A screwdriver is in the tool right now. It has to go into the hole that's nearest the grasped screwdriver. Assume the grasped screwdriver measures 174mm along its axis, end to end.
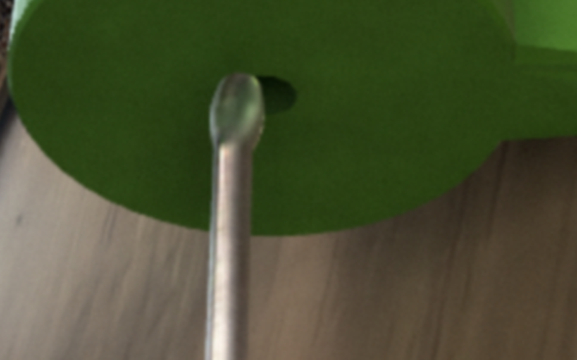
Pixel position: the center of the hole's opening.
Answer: (265, 95)
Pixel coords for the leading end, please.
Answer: (239, 85)
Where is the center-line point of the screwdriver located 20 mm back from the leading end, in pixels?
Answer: (229, 297)
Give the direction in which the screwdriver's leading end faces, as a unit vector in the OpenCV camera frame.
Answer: [0.00, -0.75, 0.66]
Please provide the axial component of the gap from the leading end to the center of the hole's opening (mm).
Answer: 1.0 mm
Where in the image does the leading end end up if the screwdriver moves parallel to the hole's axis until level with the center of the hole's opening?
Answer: (239, 75)
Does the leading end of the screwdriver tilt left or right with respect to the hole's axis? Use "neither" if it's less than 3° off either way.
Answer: neither
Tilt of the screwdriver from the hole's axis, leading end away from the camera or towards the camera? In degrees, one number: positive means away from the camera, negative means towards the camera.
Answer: 3
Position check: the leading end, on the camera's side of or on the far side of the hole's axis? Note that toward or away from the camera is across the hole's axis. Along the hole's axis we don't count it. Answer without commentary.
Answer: Camera's side
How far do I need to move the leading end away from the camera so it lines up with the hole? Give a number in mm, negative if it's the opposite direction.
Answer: 2.5
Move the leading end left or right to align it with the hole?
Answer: Right
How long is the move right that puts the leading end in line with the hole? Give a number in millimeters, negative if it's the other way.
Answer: 2.0
